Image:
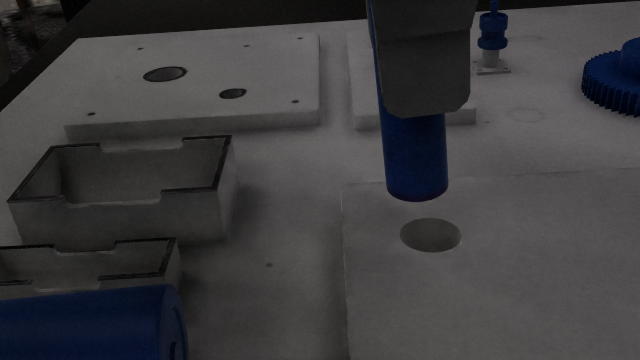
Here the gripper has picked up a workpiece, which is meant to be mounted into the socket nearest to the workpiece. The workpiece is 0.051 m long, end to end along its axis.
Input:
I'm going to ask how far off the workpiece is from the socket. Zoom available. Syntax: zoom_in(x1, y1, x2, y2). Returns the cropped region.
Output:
zoom_in(270, 70, 530, 330)
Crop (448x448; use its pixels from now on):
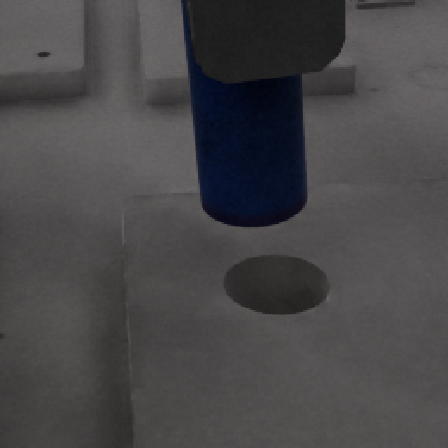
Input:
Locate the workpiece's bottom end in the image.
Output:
(253, 201)
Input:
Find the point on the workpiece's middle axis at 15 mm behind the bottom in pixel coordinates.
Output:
(247, 112)
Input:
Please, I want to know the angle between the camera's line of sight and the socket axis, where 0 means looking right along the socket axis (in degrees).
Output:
55°
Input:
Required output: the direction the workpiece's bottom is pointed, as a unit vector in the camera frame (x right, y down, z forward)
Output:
[0.14, 0.86, 0.50]
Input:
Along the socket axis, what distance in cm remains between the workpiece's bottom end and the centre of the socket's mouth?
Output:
1.88 cm
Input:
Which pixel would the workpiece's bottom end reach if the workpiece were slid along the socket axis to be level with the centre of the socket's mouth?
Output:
(253, 302)
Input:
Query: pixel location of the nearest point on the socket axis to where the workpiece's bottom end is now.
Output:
(278, 182)
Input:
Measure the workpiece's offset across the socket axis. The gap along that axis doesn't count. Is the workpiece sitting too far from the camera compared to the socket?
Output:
No
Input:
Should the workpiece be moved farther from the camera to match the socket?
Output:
Yes
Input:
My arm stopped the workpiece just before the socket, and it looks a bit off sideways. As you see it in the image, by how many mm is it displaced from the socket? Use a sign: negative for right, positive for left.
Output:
+3.6 mm
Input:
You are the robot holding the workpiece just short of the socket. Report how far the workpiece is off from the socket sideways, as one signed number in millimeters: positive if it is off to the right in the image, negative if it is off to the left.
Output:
-3.6 mm
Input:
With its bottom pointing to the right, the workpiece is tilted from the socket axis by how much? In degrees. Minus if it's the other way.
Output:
4
